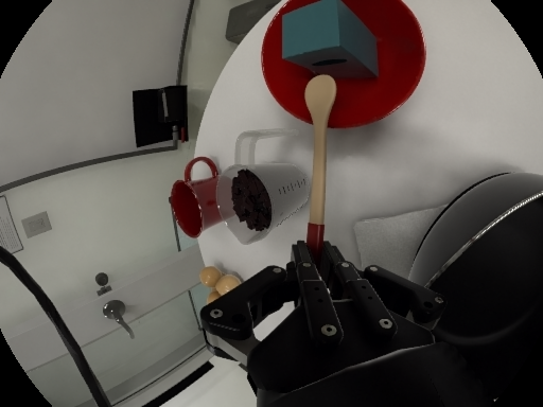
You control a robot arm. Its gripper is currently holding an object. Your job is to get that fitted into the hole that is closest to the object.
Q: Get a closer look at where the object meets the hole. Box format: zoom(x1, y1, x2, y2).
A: zoom(200, 0, 400, 200)
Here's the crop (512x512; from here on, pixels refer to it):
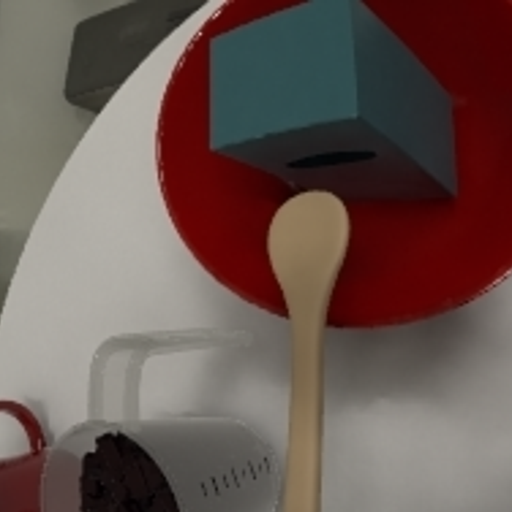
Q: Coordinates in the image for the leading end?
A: (306, 194)
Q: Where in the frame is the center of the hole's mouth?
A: (329, 159)
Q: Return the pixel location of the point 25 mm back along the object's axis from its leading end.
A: (307, 263)
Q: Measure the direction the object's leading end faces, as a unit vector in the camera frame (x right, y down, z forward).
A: [0.04, -0.99, -0.12]
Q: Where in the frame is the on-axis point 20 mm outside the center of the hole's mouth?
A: (329, 213)
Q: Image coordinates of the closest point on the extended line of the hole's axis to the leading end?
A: (329, 200)
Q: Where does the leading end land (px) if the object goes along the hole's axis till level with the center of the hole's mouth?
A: (305, 152)
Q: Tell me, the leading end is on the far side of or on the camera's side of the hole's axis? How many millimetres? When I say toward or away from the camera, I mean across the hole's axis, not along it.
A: Unclear from this view: somewhere between 7 mm to the camera's side and 5 mm to the far side. A closer look or another angle would help.
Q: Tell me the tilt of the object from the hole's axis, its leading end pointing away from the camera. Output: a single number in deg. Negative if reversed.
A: 13
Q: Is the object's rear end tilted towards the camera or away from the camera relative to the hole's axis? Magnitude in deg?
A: 13° towards
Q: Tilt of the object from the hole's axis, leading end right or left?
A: Left
